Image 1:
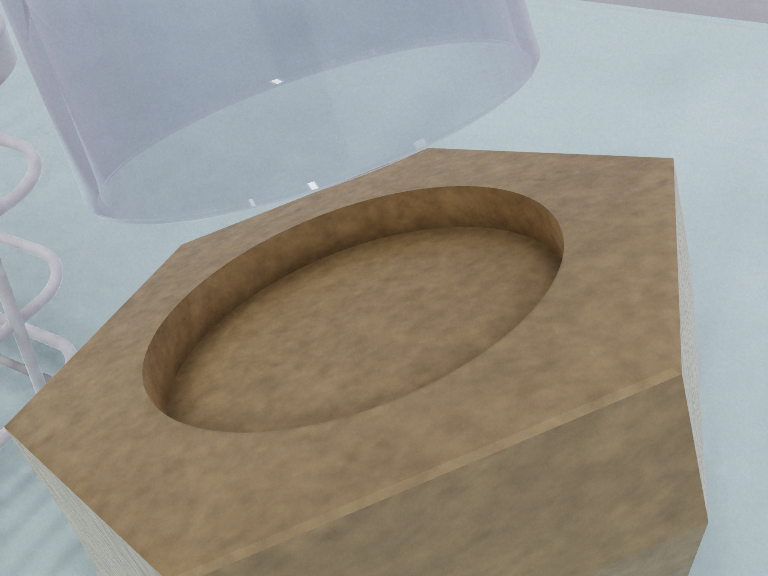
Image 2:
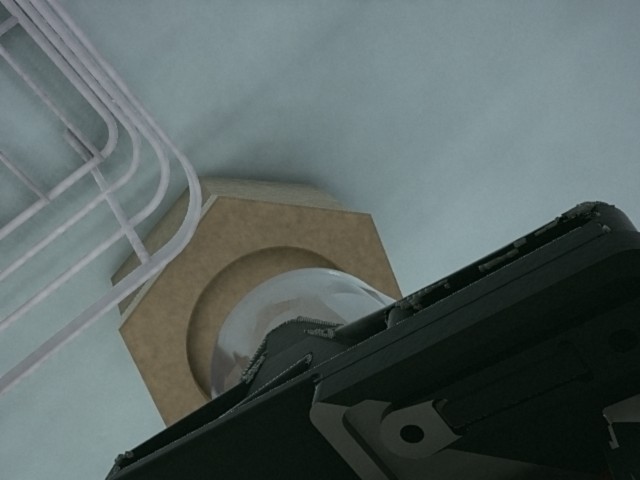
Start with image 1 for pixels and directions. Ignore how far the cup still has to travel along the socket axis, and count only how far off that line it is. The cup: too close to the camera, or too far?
Too close
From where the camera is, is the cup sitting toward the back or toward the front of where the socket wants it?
front
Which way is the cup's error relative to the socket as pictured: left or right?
Right
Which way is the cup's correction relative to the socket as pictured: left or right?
Left
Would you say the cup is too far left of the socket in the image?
No
